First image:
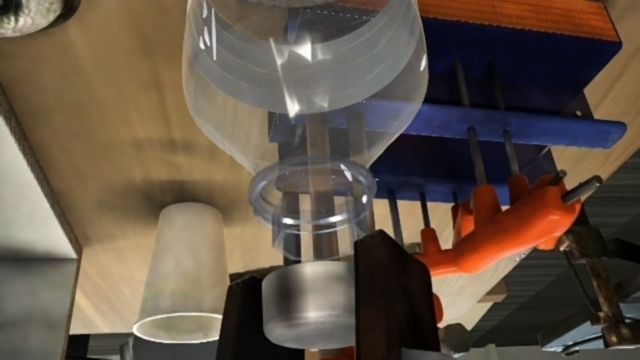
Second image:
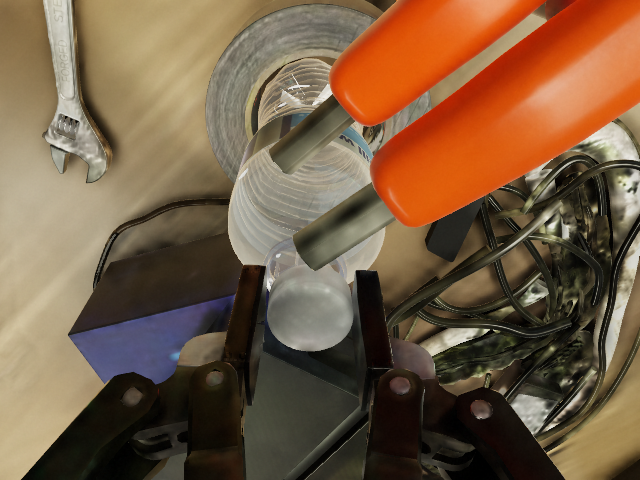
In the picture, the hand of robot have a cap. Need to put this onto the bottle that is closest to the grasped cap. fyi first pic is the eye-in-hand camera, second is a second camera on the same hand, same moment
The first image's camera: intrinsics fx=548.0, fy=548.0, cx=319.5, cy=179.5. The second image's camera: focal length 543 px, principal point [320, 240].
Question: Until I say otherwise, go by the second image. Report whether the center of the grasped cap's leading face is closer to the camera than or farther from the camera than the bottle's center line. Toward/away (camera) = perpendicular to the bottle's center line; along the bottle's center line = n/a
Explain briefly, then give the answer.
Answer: The second image: leading end at [310, 298], bottle at [302, 290]
The first image: leading end at [321, 283], bottle at [321, 242]
Let g be the gap along the axis, d the offset away from the second image's camera, and s the offset to the right in the second image
s ≈ 2.7 mm
In the second image it looks 2.6 mm out along the axis: 0.61 g + 0.79 d - 0.01 s = 2.6
In the first image it looks 9.0 mm out along the axis: 0.91 g - 0.34 d + 0.23 s = 9.0
Solving: g = 8.1 mm, d = -2.9 mm
Final answer: closer
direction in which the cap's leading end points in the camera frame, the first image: [-0.05, -0.86, 0.50]
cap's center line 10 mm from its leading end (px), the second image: [309, 319]
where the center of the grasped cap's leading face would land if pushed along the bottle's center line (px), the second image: [311, 283]
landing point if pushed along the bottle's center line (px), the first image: [319, 250]
